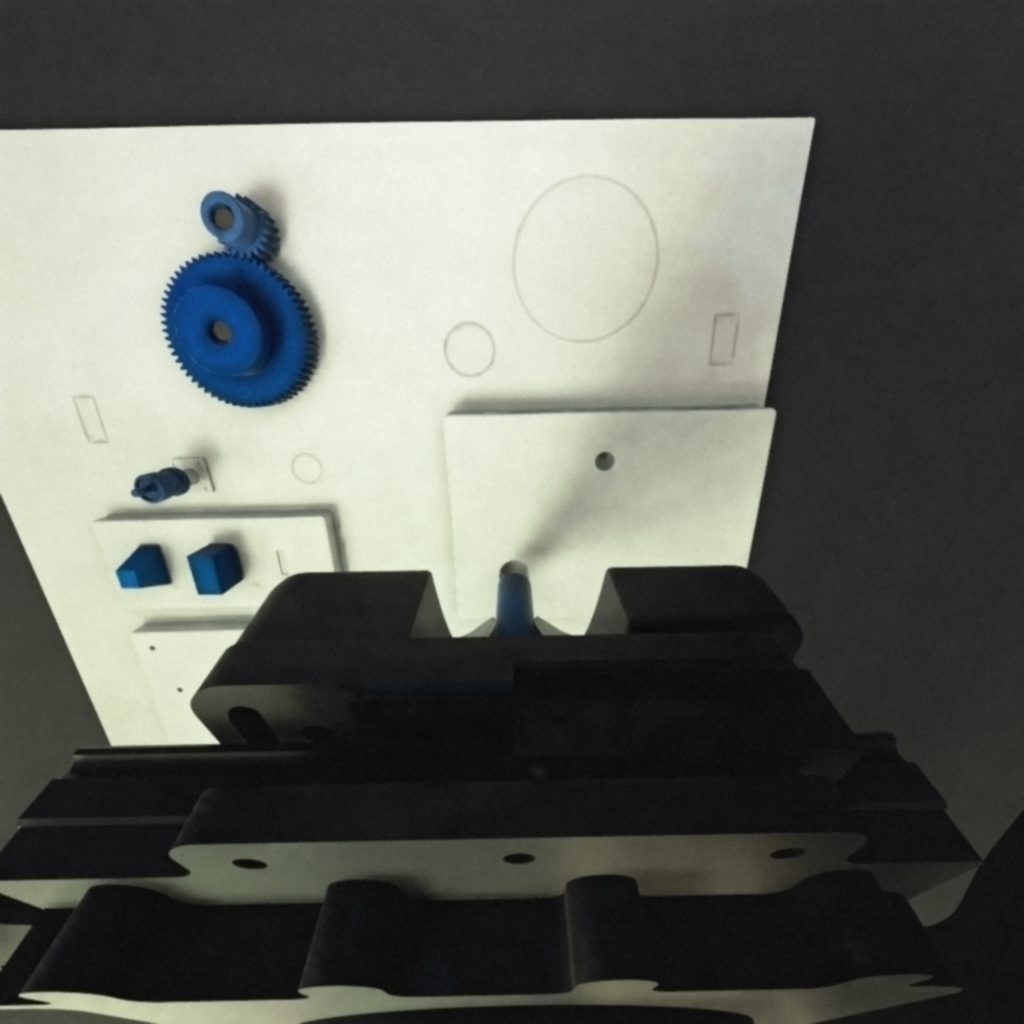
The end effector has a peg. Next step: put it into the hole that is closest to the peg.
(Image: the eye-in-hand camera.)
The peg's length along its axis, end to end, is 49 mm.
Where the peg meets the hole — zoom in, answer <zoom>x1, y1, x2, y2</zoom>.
<zoom>440, 530, 580, 670</zoom>
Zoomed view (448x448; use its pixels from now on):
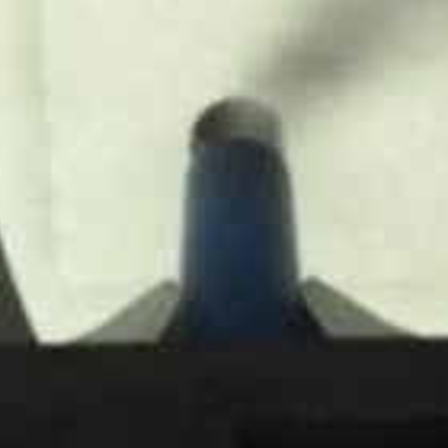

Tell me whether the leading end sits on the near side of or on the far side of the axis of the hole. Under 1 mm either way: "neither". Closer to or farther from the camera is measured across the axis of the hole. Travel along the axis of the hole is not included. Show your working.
Leading end at (238, 182), hole at (236, 145)
Gap along the axis ≈ 15.2 mm
Pushed straight in, it lands at (237, 135)
Its miss has a component of 10.5 px to the near side
Scale that way ≈ 5.62 px/mm
Offset = 10.5 / 5.62 = 1.9 mm
Answer: Near side

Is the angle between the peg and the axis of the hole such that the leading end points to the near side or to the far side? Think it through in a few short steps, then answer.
Leading end at (238, 182)
30 mm back along its center line: (240, 305)
If it were straight, that would be at (241, 299)
The difference has a component of 5.5 px to the far side
At about 6.84 px/mm, that's 5.5 / 6.84 = 0.8 mm
Its tail end leans asin(0.8 / 30) = 2° that way, so its leading end points to the near side
Answer: Near side
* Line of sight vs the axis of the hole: 27 degrees
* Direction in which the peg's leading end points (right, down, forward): [0.00, -0.34, 0.94]
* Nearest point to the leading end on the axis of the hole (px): (238, 193)
